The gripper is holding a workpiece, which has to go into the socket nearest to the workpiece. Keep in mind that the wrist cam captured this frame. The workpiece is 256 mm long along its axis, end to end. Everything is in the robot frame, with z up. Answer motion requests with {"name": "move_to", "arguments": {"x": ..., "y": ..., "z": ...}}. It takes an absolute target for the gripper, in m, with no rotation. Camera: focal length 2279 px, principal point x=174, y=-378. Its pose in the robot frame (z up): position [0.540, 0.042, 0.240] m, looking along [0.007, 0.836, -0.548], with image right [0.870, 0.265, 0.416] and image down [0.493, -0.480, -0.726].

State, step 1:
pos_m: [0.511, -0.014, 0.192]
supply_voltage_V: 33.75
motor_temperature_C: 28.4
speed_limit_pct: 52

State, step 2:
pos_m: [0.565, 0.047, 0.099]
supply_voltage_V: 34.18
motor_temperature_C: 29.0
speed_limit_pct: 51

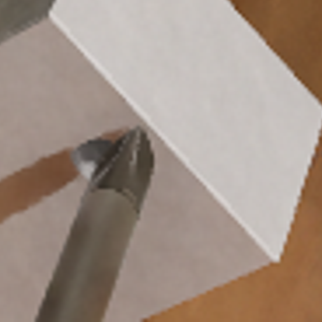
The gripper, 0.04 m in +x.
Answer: {"name": "move_to", "arguments": {"x": 0.605, "y": 0.047, "z": 0.099}}

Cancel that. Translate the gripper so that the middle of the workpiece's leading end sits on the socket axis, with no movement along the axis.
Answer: {"name": "move_to", "arguments": {"x": 0.564, "y": 0.047, "z": 0.091}}
